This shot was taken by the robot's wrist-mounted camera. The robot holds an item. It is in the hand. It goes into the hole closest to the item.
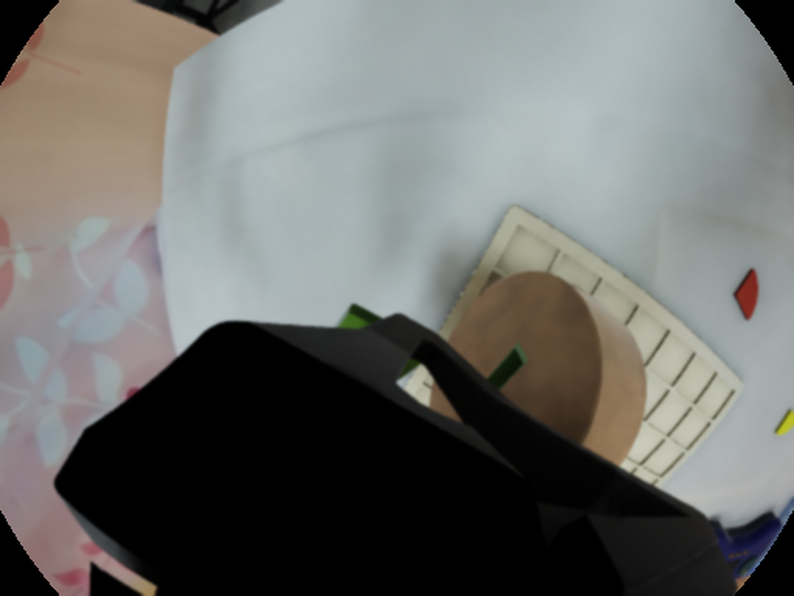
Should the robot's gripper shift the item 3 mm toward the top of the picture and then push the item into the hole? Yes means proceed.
No. Tilt the item's tail end 7 degrees toward the bottom of the picture, pivoting on its leading end. Twist it 15 degrees anticlockwise, as seen from its tail end. Then make that move, and guide it straight in.
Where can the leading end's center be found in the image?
(408, 368)
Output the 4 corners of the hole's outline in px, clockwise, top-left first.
(515, 347), (523, 363), (471, 417), (466, 401)
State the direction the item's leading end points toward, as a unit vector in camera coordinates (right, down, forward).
[0.84, 0.45, 0.30]
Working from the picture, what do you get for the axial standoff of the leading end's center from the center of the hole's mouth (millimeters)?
32
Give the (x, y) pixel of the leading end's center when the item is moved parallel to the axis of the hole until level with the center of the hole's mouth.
(489, 391)
